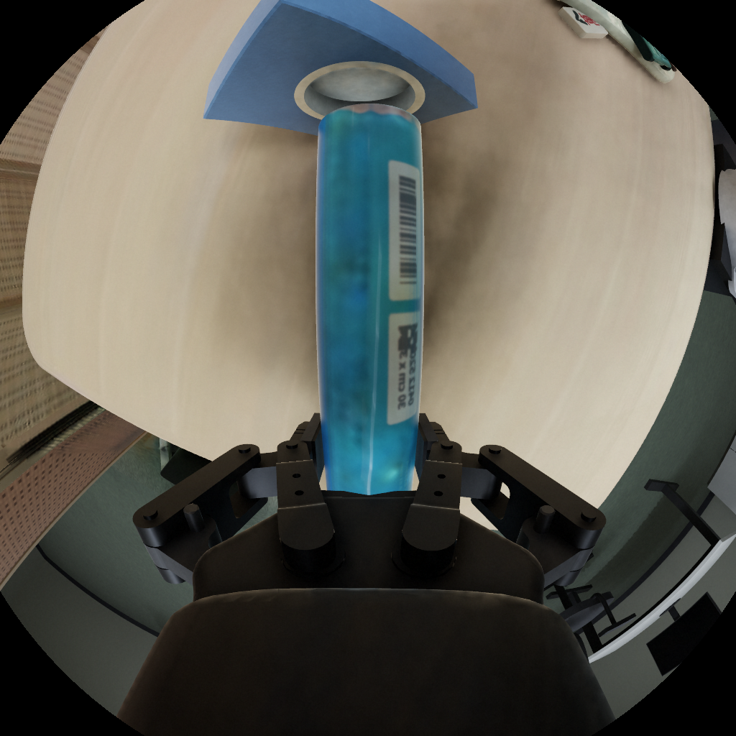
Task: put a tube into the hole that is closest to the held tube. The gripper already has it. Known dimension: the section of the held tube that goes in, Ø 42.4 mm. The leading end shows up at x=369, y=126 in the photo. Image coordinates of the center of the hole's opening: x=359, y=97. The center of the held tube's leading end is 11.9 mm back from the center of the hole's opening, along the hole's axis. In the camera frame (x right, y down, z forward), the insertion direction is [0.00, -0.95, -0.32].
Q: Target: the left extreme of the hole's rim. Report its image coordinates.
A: x=304, y=100
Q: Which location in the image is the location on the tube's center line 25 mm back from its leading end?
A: x=369, y=177
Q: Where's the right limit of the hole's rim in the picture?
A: x=414, y=100
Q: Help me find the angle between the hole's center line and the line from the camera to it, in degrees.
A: 57
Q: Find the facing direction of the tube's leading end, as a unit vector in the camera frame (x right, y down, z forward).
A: [0.00, -0.94, -0.33]
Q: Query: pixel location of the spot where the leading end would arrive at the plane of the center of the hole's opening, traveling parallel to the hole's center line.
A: x=369, y=104
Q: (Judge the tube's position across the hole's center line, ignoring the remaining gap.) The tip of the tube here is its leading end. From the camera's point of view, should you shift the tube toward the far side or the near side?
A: The near side
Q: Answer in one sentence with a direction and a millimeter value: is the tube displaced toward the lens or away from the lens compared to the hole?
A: It is displaced 6 mm away from the lens.
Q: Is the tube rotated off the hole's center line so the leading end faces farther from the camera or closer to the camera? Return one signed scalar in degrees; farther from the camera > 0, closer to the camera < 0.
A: 0
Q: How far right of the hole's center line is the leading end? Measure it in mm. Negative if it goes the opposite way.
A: 4
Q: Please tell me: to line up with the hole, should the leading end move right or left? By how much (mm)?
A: 4 mm left
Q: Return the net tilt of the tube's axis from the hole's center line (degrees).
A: 0
